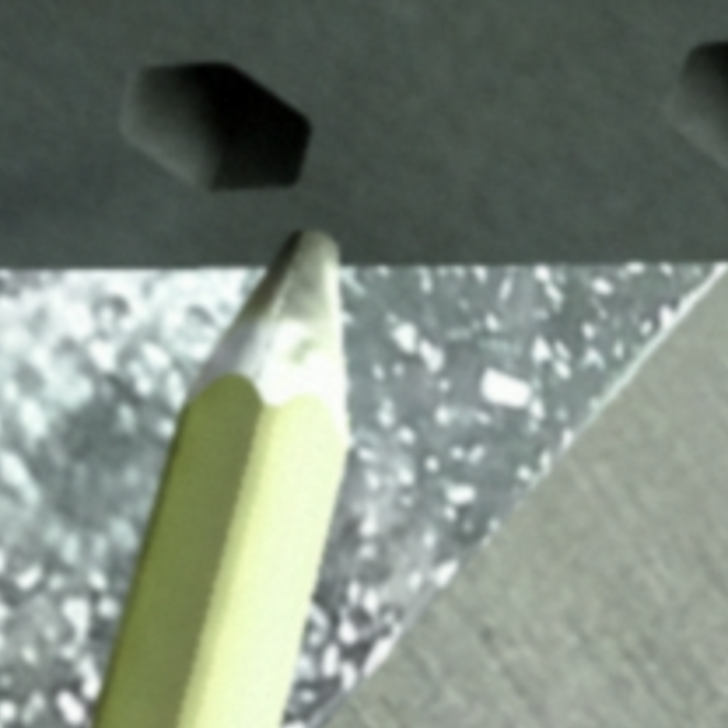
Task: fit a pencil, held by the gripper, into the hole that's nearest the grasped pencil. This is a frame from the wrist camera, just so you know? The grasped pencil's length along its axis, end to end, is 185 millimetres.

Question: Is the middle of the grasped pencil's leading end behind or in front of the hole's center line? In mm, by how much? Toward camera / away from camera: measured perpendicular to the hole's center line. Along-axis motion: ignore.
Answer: In front, 3.0 mm
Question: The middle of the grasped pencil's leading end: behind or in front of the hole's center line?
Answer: In front
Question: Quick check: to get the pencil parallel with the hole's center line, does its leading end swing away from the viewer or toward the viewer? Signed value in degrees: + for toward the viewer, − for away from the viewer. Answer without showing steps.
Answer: -1
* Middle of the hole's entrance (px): (214, 128)
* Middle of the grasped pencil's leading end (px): (313, 238)
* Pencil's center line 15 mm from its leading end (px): (239, 516)
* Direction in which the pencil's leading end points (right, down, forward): [0.22, -0.83, 0.52]
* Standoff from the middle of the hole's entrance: 6.6 mm
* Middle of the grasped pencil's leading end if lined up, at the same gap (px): (180, 236)
